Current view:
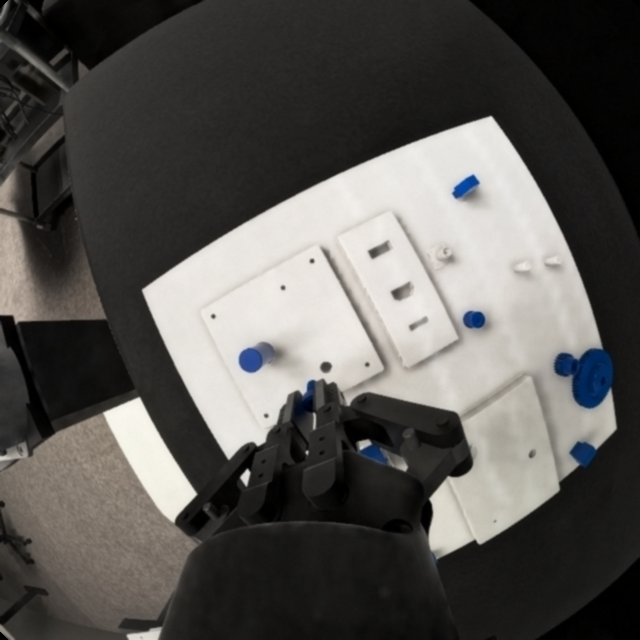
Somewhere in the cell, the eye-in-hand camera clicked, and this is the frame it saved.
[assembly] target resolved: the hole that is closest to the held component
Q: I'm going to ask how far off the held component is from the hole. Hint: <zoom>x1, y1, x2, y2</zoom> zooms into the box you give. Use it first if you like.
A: <zoom>250, 340, 350, 440</zoom>
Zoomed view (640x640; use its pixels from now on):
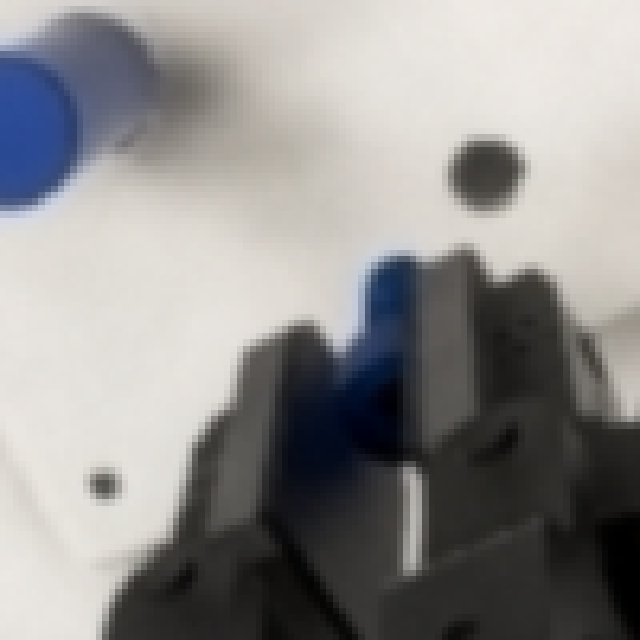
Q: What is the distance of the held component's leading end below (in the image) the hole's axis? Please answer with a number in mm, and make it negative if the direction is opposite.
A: 8.1
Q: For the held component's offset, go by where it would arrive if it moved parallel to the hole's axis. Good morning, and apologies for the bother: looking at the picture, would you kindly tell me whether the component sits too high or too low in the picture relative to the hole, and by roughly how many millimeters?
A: Too low, by 8.1 mm
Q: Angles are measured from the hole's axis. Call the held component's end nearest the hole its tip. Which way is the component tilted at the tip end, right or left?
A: Left
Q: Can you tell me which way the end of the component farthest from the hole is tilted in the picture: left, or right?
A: Right
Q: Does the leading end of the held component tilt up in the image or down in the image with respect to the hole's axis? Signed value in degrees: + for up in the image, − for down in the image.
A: 12
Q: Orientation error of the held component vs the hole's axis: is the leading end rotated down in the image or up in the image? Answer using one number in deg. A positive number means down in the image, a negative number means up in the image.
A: -12
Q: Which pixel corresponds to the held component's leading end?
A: [402, 287]
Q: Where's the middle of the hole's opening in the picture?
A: [488, 175]
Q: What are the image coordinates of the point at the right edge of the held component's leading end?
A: [440, 286]
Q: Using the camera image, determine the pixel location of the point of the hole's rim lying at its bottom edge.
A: [487, 212]
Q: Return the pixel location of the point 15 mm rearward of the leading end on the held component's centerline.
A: [402, 349]
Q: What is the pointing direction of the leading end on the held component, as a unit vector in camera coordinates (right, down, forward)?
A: [-0.02, -0.23, 0.97]
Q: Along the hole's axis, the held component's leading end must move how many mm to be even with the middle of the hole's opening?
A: Unclear from nearly end-on: roughly 3 to 28 mm. A look from the side would settle it.
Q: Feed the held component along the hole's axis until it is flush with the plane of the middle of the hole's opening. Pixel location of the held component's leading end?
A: [416, 241]
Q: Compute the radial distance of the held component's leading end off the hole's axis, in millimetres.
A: 11.8 mm
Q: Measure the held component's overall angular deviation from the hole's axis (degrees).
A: 13°
